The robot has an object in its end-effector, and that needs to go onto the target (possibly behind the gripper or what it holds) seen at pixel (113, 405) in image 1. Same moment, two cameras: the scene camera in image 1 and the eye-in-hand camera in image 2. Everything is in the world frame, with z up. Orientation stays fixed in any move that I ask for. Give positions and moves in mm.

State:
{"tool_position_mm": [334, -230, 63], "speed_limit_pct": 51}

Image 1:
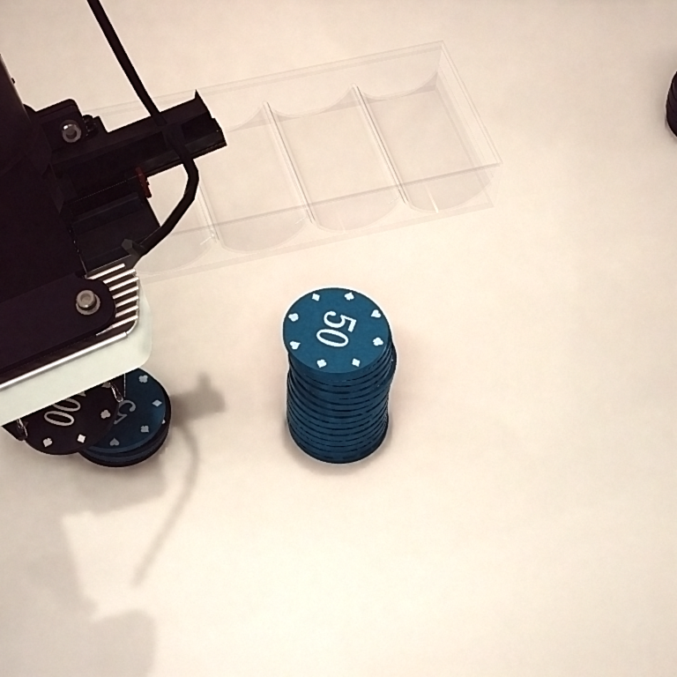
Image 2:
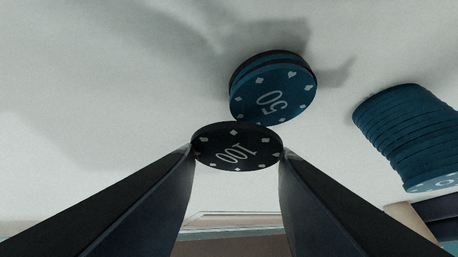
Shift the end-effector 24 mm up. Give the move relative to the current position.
[0, 0, 24]
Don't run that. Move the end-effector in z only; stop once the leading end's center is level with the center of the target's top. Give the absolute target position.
[334, -230, 46]
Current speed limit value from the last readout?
51%
